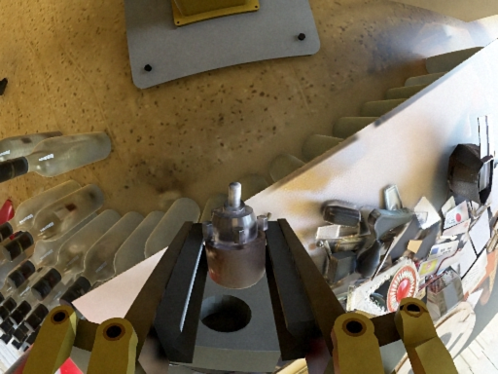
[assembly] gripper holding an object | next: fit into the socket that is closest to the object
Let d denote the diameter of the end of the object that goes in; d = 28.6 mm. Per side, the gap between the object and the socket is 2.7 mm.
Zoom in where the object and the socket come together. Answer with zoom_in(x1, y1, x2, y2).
zoom_in(80, 84, 370, 374)
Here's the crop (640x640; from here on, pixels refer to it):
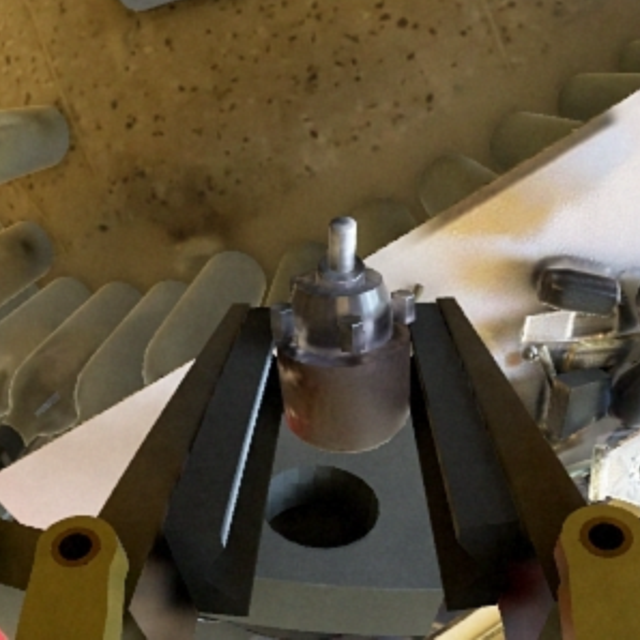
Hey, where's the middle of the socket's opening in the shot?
(320, 503)
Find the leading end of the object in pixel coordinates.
(347, 417)
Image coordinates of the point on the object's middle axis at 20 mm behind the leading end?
(342, 344)
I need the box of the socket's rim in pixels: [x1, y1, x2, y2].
[260, 465, 379, 548]
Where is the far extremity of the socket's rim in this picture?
(324, 465)
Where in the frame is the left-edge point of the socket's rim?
(260, 495)
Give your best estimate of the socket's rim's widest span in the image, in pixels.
120
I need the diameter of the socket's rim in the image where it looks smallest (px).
83
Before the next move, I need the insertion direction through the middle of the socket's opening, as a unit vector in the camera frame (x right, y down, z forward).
[-0.11, 0.96, 0.26]
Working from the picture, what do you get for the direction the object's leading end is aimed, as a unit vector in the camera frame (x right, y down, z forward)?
[0.03, 0.96, 0.28]
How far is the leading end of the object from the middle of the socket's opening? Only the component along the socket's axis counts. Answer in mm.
38 mm
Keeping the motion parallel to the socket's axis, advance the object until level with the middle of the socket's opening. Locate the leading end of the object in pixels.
(335, 522)
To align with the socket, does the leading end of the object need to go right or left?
left
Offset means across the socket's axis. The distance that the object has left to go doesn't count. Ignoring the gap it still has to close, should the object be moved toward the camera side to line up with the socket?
No
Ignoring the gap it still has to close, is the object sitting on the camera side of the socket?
Yes
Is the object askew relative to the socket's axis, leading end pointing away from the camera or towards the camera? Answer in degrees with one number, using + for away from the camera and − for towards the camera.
0.9
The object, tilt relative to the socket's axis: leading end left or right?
right
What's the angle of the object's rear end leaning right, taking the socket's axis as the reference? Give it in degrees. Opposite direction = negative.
-8.1
